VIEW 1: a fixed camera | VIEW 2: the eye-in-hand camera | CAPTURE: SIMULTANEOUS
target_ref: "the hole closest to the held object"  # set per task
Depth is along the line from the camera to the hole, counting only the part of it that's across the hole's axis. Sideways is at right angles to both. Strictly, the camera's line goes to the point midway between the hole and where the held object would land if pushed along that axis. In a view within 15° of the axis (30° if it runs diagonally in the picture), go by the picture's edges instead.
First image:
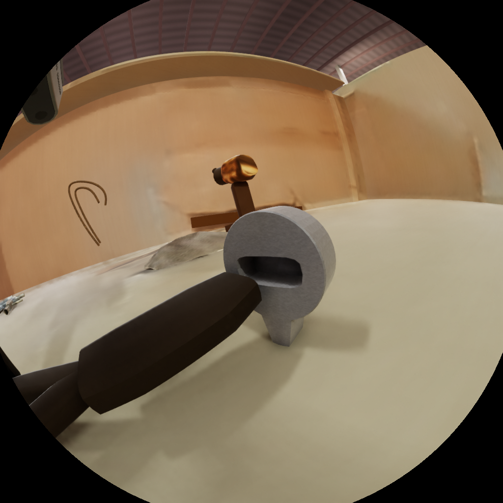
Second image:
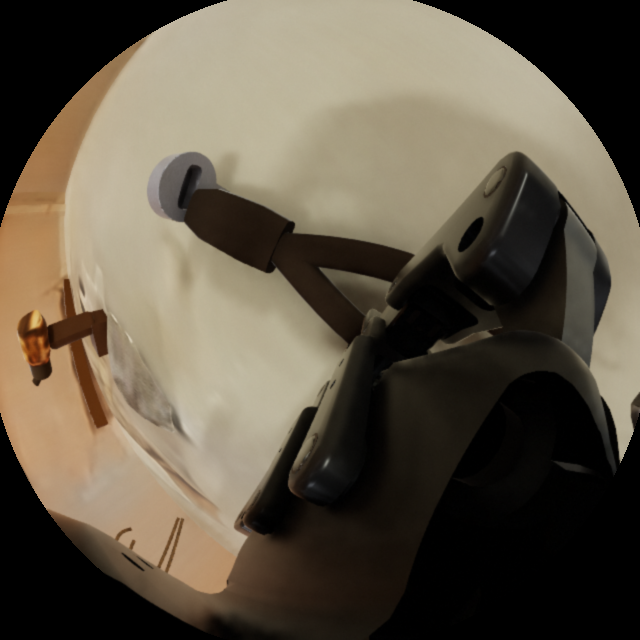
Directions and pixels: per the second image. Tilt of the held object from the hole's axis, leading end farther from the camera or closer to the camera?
Closer
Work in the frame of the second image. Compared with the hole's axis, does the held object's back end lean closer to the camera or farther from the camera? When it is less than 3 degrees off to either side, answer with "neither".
Farther
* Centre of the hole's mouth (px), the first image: (266, 271)
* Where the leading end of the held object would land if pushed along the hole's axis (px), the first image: (245, 282)
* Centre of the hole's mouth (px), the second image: (189, 187)
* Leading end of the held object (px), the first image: (240, 285)
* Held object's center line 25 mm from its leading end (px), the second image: (215, 215)
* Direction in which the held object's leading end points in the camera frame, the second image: [-0.87, -0.48, 0.13]
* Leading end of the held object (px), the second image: (194, 207)
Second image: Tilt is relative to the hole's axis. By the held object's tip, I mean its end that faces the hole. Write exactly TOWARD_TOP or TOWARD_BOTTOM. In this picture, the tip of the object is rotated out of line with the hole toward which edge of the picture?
TOWARD_TOP
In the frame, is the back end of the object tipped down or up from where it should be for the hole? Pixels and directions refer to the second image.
down
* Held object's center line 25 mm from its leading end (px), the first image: (199, 313)
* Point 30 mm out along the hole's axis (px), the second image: (215, 189)
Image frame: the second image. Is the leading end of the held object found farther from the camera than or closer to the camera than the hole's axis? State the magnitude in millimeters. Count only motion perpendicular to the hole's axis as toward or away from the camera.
6 mm farther
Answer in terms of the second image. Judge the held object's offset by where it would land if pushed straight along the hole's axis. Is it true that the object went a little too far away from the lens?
Yes
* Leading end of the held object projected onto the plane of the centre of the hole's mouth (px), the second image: (191, 206)
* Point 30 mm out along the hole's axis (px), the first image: (218, 305)
